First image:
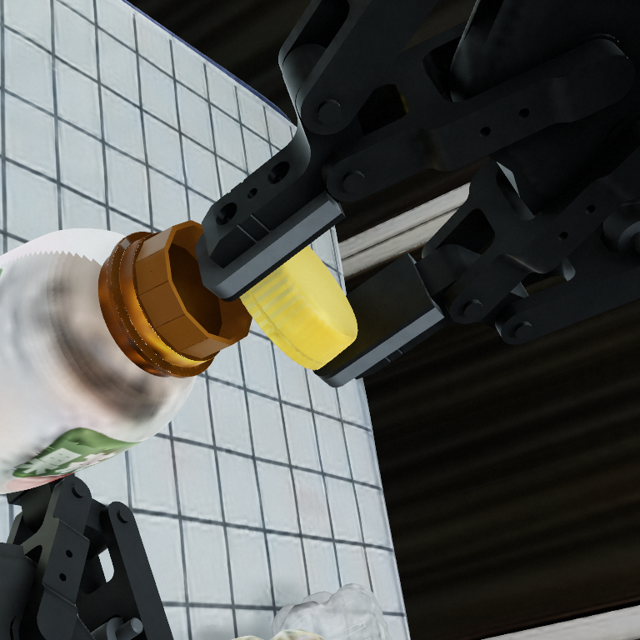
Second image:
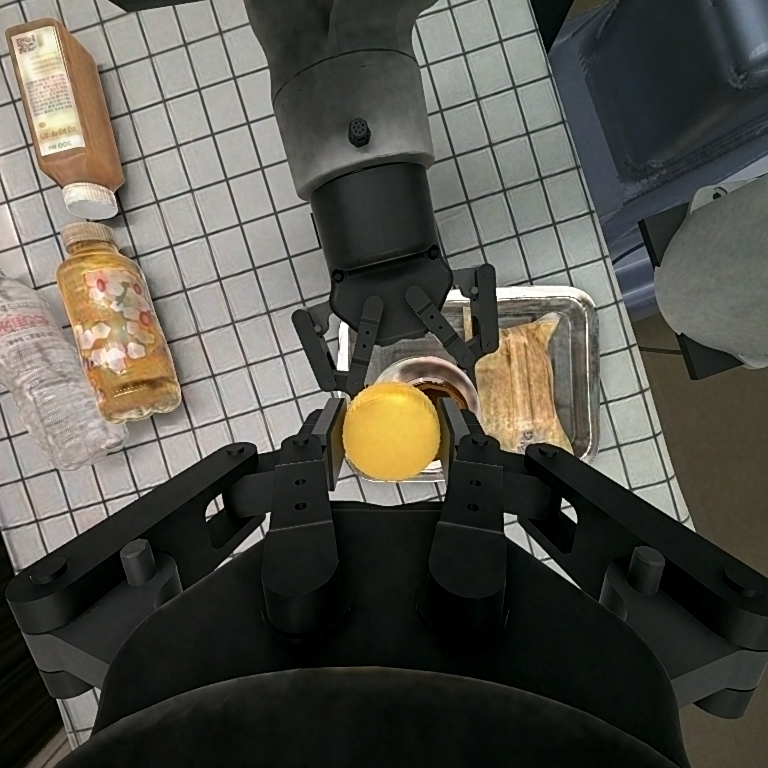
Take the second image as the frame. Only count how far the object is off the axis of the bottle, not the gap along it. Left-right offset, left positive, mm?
17.4 mm

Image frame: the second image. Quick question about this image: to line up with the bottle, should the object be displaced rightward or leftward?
It should be displaced rightward.

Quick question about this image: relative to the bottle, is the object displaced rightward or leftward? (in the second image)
It's displaced leftward.

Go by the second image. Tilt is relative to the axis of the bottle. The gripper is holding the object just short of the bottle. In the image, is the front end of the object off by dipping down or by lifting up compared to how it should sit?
up

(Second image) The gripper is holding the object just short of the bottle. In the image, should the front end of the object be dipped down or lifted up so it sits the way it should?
down
